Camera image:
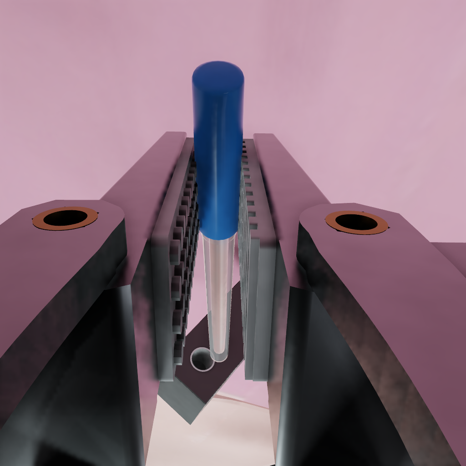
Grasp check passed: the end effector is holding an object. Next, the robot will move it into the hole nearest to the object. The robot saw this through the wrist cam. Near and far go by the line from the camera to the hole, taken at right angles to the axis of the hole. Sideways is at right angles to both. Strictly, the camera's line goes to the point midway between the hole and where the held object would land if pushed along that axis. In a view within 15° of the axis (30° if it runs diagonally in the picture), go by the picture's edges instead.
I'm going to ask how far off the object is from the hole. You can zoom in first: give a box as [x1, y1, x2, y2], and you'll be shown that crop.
[170, 320, 300, 450]
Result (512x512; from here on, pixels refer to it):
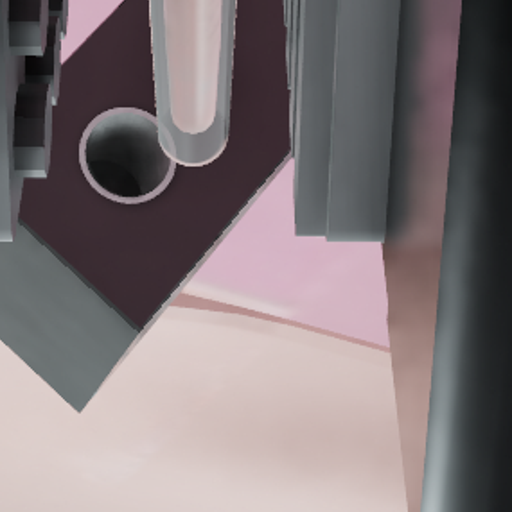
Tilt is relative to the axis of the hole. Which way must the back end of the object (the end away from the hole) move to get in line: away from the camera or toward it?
Away from the camera
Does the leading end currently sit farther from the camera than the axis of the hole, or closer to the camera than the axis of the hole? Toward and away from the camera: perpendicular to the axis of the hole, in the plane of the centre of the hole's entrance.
Closer
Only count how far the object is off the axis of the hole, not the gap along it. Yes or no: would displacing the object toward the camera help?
No
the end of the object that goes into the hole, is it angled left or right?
right
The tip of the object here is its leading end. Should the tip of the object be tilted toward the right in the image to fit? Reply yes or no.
no
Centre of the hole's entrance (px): [128, 154]
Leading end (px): [193, 135]
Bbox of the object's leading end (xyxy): [157, 102, 228, 170]
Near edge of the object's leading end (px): [176, 166]
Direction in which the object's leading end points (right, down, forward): [-0.02, 0.58, 0.81]
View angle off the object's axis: 21 degrees
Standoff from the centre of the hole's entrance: 32.1 mm
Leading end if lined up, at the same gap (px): [191, 41]
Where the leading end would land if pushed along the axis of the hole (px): [127, 240]
